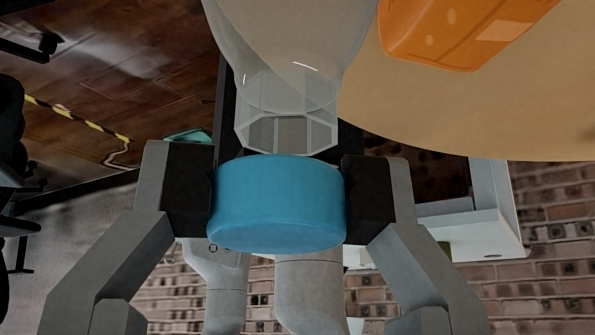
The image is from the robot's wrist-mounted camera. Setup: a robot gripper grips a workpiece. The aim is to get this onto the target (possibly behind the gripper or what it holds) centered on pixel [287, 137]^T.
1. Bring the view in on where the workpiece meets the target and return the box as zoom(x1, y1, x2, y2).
zoom(180, 60, 390, 270)
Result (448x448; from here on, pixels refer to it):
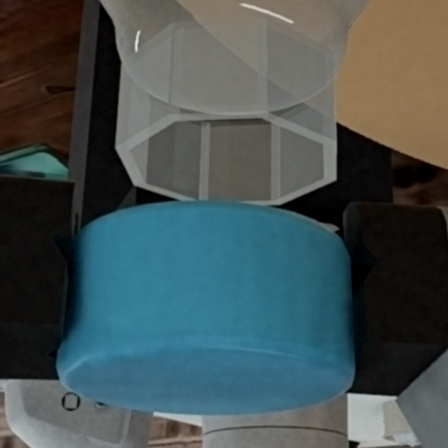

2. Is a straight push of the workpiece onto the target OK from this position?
Not yet. Shift the workpiece 2.0 mm to the right and 2.5 mm toward the viewer. Then slide it straight on.
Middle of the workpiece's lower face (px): [209, 254]
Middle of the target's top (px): [230, 164]
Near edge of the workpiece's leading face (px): [209, 194]
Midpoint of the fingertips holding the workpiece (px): [210, 204]
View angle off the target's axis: 65°
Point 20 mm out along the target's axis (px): [226, 338]
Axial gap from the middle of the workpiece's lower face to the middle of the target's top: 9.9 mm
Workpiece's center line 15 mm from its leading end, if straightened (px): [205, 389]
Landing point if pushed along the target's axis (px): [212, 173]
